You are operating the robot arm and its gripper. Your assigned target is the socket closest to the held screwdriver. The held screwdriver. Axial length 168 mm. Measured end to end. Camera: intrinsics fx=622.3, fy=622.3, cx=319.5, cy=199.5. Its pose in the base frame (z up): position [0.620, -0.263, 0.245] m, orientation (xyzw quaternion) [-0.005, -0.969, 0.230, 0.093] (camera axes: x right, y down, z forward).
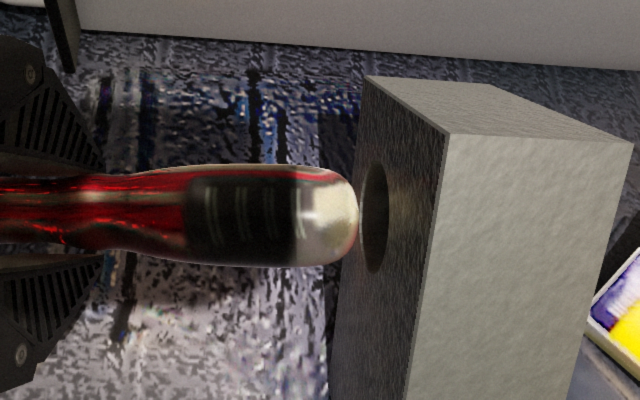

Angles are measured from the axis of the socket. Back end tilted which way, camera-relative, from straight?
Away from the camera.

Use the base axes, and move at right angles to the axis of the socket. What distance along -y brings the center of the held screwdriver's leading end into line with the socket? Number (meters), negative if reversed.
-0.0053

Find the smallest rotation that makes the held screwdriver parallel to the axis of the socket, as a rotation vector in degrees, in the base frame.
[0, -12, 5]

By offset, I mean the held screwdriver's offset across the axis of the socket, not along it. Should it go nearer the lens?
Yes

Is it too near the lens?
No

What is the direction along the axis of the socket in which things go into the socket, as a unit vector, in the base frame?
[-1.00, 0.00, 0.00]

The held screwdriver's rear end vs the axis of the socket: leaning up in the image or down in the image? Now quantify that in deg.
1 degree down

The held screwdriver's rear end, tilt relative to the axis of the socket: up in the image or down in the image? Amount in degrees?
1 degree down

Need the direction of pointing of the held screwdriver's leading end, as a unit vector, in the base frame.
[-0.98, 0.08, 0.20]
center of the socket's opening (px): [373, 216]
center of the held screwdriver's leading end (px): [358, 217]
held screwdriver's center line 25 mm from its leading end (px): [278, 216]
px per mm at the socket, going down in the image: 3.5
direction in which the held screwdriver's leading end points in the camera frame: [1.00, 0.02, -0.04]
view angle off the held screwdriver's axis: 89 degrees
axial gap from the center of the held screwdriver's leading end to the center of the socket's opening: 0.0008 m
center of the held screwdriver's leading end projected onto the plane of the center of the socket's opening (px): [361, 217]
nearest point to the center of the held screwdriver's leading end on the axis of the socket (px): [370, 216]
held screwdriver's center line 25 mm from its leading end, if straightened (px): [278, 215]
